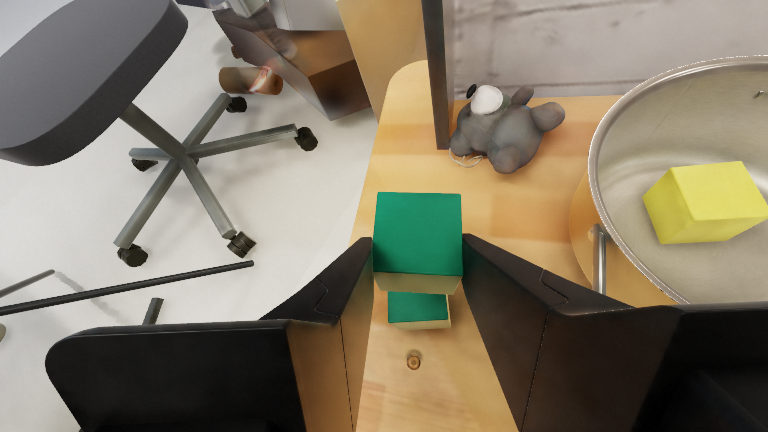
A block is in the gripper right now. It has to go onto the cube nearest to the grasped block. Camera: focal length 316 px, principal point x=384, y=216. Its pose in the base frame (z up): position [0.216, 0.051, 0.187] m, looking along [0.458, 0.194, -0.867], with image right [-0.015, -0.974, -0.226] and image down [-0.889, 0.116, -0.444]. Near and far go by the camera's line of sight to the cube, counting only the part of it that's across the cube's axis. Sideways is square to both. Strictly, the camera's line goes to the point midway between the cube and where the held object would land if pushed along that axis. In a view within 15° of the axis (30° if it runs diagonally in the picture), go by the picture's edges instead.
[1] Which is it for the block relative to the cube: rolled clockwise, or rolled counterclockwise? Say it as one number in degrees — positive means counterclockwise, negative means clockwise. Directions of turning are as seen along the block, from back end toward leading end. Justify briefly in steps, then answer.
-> Across its leading end, its midline runs from x=382, y=256 to x=453, y=259
Matched to the cube, that would run from x=381, y=259 to x=452, y=255
So it's rolled about 6° clockwise
Answer: -6
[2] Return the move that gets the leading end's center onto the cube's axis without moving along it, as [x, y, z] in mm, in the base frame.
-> [-5.4, 5.6, 0.0]
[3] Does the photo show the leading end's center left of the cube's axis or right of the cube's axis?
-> Right
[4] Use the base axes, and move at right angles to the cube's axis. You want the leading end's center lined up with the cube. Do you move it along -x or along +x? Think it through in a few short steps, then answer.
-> Move right ≈ -7.2 mm, along [0.37, -0.93, 0.00]
Move farther from the camera ≈ -2.9 mm, along [0.93, 0.37, 0.00]
x: -7.2 × 0.37 + -2.9 × 0.93 = -5.4 mm
Answer: -x
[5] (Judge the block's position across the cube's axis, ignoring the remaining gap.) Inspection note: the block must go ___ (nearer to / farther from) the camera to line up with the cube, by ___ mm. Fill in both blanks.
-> Nearer to, 2.9 mm
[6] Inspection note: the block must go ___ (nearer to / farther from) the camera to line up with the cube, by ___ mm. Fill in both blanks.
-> Nearer to, 2.9 mm
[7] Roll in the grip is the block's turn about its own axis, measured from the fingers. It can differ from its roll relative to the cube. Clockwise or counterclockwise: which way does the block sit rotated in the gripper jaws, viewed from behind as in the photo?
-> Clockwise
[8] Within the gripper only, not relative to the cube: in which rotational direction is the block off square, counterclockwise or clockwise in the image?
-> Clockwise
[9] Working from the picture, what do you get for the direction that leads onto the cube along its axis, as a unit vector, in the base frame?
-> [0.00, 0.00, -1.00]
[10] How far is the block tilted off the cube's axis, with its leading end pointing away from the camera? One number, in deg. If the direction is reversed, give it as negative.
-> 5
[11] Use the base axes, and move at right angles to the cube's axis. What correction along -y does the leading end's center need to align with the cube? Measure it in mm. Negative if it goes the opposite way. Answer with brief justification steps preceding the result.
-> Move right ≈ -7.2 mm, along [0.37, -0.93, 0.00]
Move farther from the camera ≈ -2.9 mm, along [0.93, 0.37, 0.00]
y: -7.2 × -0.93 + -2.9 × 0.37 = 5.6 mm
Answer: -5.6
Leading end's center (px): x=417, y=257
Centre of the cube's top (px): x=415, y=290
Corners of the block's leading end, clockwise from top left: x=384, y=224, x=452, y=226, x=453, y=295, x=379, y=290
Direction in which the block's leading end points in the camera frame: [0.09, 0.43, 0.90]
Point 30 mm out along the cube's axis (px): x=405, y=273
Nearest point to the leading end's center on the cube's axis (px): x=404, y=271
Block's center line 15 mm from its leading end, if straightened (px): x=411, y=244
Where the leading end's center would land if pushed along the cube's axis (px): x=425, y=279
